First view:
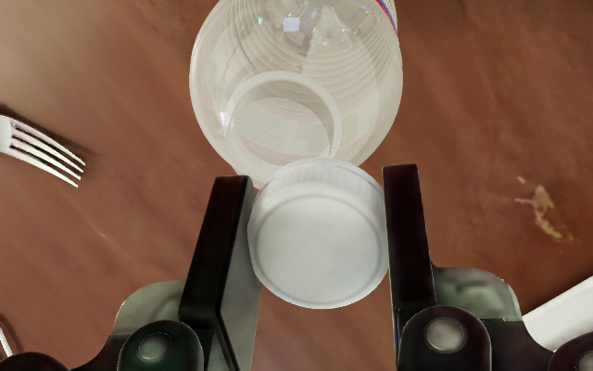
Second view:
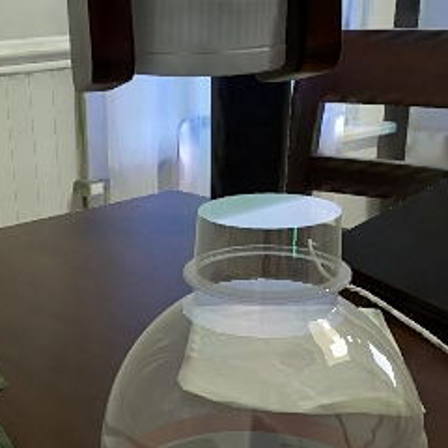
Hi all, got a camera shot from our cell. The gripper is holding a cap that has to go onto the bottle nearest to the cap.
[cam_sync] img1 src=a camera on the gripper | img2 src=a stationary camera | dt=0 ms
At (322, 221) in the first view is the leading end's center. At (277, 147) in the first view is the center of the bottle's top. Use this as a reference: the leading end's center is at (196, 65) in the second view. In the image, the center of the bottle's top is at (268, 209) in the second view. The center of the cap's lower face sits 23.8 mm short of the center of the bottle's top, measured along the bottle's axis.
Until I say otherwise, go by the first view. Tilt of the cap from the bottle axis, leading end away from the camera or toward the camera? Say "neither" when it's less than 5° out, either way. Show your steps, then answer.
If it were straight, the cap would be seen about 31° from end-on
It's seen about 29° from end-on
Its back end leans 31 - 29 = 2° toward the camera, so its leading end points away from the camera
Answer: neither
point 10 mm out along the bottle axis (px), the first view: (271, 166)
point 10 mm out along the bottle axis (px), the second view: (271, 150)
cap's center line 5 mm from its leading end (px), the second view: (197, 32)
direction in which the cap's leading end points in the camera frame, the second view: [0.03, 0.88, 0.47]
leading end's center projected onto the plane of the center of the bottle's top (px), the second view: (195, 206)
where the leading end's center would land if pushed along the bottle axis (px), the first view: (327, 169)

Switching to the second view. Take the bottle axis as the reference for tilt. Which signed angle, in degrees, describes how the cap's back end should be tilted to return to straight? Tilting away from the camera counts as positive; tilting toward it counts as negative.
+2°

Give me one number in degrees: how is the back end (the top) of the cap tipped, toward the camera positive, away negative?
+2°

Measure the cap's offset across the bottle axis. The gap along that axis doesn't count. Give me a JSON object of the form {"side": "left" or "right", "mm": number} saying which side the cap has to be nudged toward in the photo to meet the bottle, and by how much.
{"side": "right", "mm": 12.7}
